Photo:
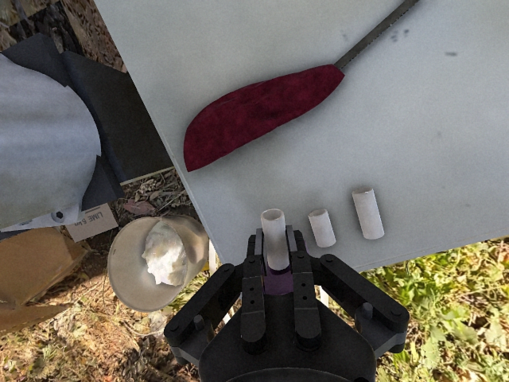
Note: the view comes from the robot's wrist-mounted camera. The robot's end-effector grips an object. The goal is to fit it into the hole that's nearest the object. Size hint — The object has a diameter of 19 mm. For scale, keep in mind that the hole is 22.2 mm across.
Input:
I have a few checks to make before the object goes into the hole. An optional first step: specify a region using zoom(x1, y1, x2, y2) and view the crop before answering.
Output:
zoom(220, 170, 330, 280)
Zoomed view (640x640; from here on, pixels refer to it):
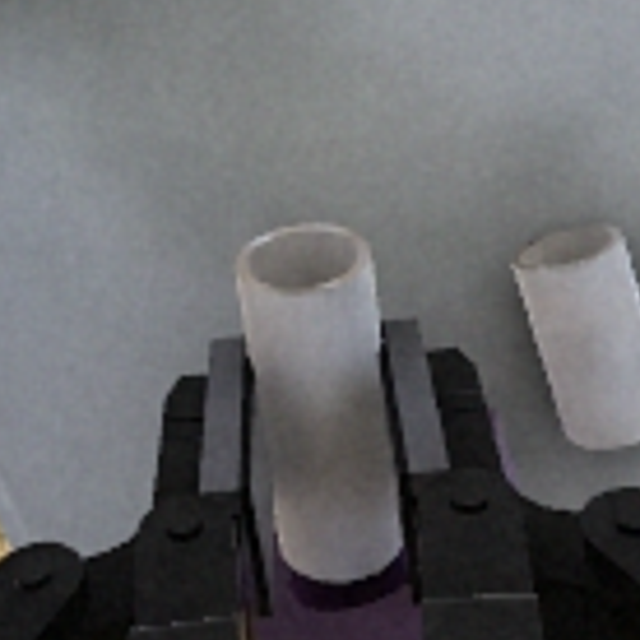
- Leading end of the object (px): [341, 537]
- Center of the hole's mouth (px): [356, 567]
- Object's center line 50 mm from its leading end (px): [302, 258]
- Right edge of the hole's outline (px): [423, 544]
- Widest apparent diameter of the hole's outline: 143 px
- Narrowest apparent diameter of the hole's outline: 74 px
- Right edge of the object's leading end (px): [401, 524]
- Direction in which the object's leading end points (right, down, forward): [0.15, 0.90, 0.41]
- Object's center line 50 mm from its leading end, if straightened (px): [238, 241]
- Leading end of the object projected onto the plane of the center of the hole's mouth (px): [353, 573]
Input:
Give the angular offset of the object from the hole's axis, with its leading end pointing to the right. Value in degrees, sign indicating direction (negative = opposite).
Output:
-9
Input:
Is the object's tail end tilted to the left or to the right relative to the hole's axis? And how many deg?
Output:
Right, 9°
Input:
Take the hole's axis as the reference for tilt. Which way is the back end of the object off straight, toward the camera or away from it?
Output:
Toward the camera, by 13°.
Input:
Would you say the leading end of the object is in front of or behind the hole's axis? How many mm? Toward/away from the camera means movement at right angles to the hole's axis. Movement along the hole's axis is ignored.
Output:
In front, 1.6 mm
